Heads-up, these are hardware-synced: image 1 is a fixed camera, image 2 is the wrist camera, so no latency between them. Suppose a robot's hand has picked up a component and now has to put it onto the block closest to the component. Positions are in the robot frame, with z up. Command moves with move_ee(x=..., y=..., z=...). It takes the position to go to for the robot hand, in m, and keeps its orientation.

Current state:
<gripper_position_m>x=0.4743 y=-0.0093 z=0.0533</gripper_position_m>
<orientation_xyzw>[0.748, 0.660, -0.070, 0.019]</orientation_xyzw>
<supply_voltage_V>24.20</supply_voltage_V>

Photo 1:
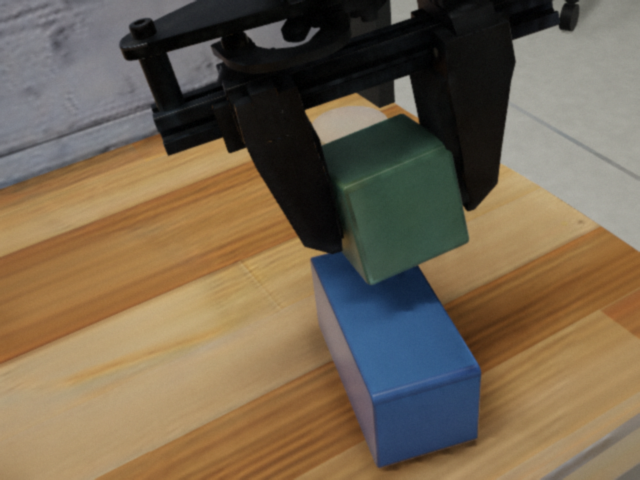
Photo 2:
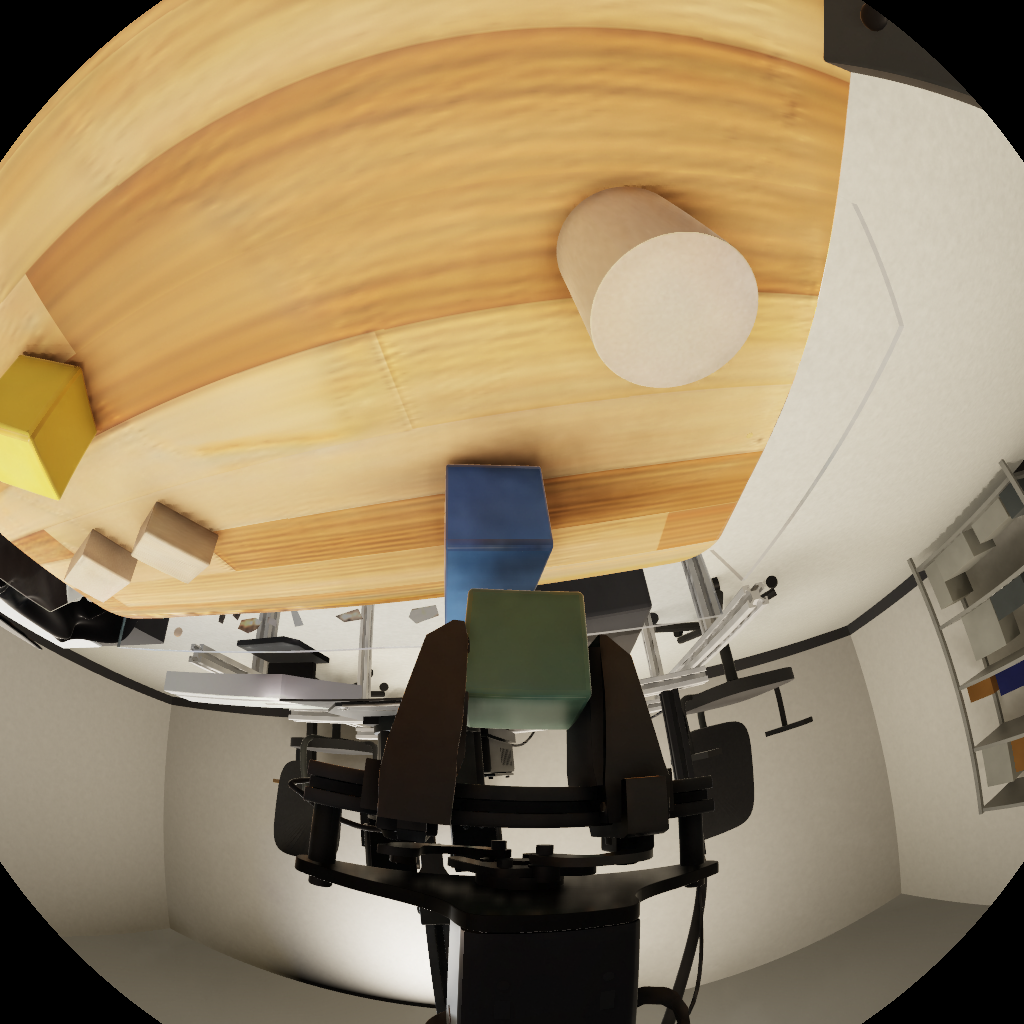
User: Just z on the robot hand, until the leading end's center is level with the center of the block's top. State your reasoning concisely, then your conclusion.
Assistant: Now at x=0.4743 y=-0.0093 z=0.0533
Move by x=0.0000 y=0.0000 z=-0.0119
x: 0.4743 + 0.0000 = 0.4743
y: -0.0093 + 0.0000 = -0.0093
z: 0.0533 - 0.0119 = 0.0414
So: move_ee(x=0.4743, y=-0.0093, z=0.0414)
